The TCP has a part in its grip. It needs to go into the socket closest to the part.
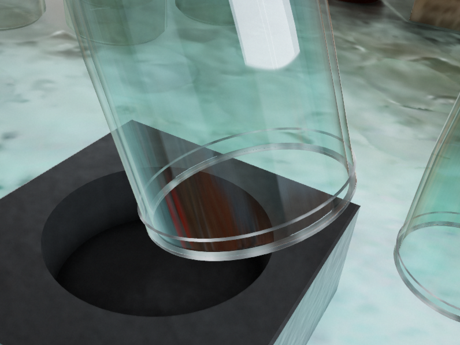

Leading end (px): (250, 195)
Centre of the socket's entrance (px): (162, 229)
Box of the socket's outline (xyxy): [40, 166, 273, 316]
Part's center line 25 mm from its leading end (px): (230, 119)
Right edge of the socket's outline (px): (273, 234)
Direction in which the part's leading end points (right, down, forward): [0.20, 0.83, 0.53]
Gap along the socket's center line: 11.2 mm
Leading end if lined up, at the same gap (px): (161, 200)
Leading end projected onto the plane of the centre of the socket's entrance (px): (247, 224)
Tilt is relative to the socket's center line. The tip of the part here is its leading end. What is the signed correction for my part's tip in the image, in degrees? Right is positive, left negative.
-18°
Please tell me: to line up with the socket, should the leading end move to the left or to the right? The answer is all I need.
Left
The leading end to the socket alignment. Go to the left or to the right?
Left
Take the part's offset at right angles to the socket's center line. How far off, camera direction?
4.4 mm too far from the camera.
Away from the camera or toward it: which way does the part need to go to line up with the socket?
toward
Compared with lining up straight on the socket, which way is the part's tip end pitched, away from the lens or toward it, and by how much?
Toward the lens, 8°
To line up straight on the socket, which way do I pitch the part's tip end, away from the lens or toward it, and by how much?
Away from the lens, 8°
